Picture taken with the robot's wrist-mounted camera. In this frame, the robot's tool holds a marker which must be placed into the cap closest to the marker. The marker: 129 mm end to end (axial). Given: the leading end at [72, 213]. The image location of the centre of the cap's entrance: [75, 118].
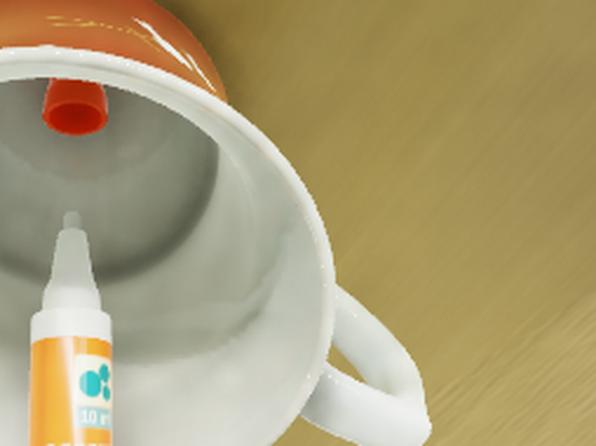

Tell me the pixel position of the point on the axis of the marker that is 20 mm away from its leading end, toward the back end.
[71, 298]
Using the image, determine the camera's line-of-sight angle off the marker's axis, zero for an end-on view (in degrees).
64
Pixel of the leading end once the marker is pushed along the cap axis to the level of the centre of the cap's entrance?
[74, 123]
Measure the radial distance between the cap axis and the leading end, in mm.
2.4
